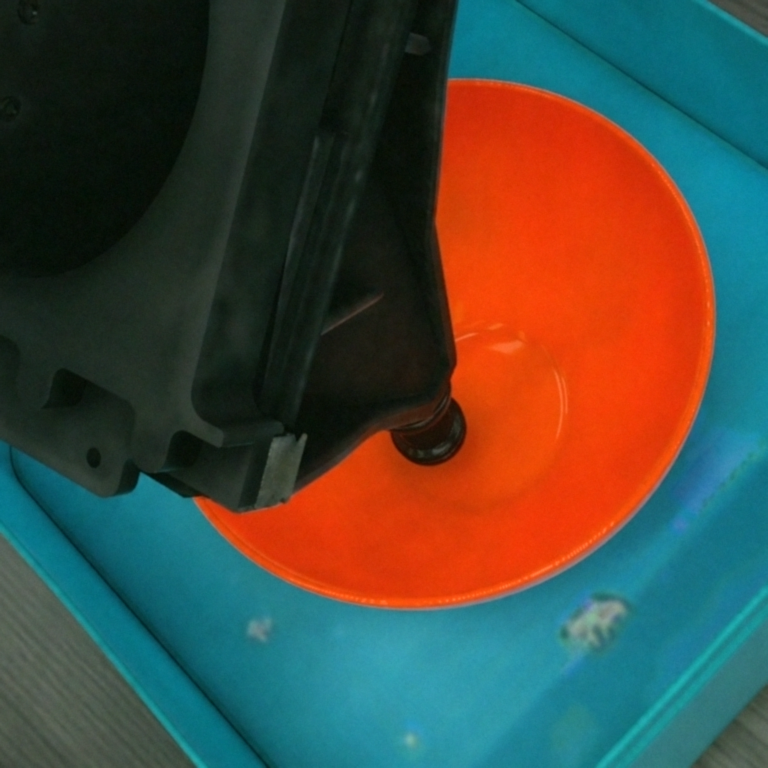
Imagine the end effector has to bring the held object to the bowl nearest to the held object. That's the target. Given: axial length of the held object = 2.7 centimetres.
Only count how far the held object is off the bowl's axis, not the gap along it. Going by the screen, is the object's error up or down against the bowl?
The error is down on the screen.
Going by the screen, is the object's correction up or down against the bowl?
The correction is up on the screen.
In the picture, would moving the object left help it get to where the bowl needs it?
No
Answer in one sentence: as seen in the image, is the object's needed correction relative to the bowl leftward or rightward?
Its needed correction is rightward.
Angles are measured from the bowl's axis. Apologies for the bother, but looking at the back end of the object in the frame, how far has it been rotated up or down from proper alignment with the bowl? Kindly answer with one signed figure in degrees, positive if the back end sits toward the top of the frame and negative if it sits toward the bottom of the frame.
+4°
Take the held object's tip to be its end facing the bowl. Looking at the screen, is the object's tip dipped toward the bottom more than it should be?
Yes
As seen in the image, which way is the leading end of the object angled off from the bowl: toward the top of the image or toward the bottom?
bottom
